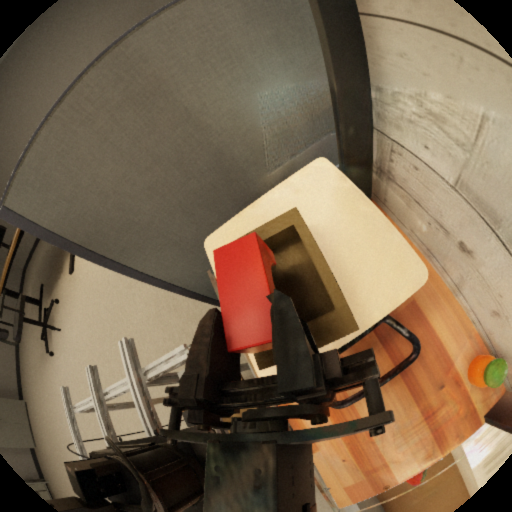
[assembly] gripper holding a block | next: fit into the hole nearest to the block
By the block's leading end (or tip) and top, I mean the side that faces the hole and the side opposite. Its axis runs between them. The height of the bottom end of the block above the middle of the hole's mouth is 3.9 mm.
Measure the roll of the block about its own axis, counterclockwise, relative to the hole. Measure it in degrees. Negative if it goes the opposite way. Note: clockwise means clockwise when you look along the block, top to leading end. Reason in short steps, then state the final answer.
Across its leading end, its midline runs from (243, 308) to (285, 294)
Matched to the hole, that would run from (244, 310) to (284, 291)
So it's rolled about 6° clockwise
Answer: -6
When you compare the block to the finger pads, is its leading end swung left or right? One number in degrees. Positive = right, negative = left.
-2
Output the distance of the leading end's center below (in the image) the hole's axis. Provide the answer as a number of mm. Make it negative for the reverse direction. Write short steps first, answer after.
Leading end at (263, 301), hole at (290, 274)
Gap along the axis ≈ 3.9 mm
Pushed straight in, it lands at (266, 302)
Its miss has a component of 25.3 px down in the image
Scale that way ≈ 1.52 px/mm
Offset = 25.3 / 1.52 = 16.6 mm
Answer: 16.6
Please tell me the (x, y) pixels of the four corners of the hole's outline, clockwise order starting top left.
(253, 245), (293, 224), (335, 309), (286, 331)
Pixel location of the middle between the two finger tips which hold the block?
(254, 311)
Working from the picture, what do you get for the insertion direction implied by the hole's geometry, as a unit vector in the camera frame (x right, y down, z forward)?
[0.40, 0.35, 0.85]
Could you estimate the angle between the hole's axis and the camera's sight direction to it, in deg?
22°
